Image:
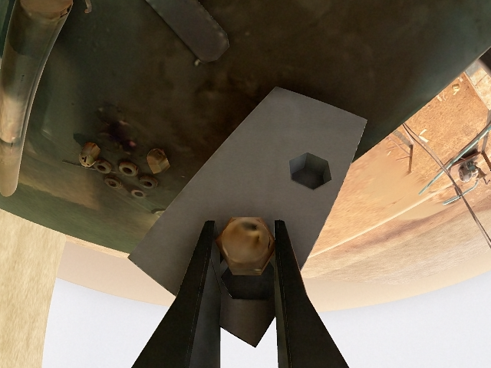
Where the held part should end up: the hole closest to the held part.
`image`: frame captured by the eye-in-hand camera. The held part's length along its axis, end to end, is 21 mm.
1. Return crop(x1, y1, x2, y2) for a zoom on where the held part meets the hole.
crop(190, 190, 330, 330)
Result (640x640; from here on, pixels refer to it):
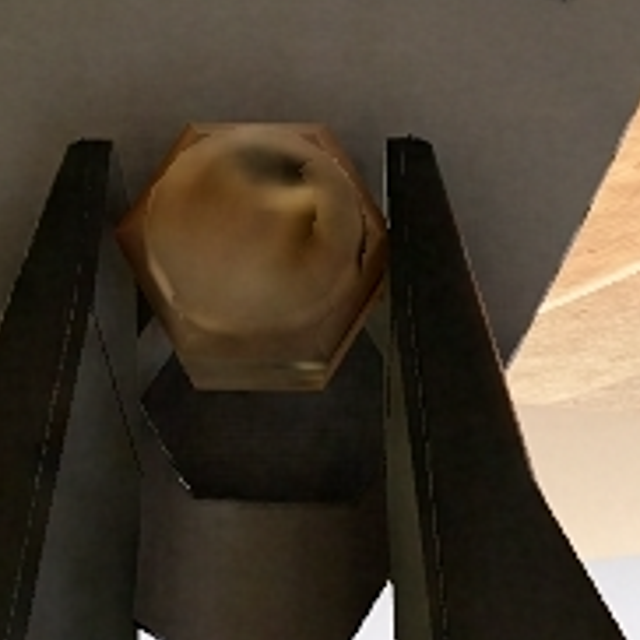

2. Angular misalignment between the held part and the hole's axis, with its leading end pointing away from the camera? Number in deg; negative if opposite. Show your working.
If it were straight, the held part would be seen about 19° from end-on
It's seen about 14° from end-on
Its rear end leans 19 - 14 = 5° towards the camera, so its leading end points away from the camera
Answer: +5

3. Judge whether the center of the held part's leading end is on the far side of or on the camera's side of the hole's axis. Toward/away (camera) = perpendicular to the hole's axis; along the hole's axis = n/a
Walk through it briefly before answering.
Leading end at [261, 289], hole at [273, 372]
Gap along the axis ≈ 6.5 mm
Pushed straight in, it lands at [264, 313]
Its miss has a component of 60.2 px away from the camera
Scale that way ≈ 11.39 px/mm
Offset = 60.2 / 11.39 = 5.3 mm
Answer: far side

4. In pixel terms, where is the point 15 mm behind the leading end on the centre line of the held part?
[253, 236]

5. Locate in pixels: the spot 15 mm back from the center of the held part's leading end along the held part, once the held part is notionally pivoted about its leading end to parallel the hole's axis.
[253, 217]

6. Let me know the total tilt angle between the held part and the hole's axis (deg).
5
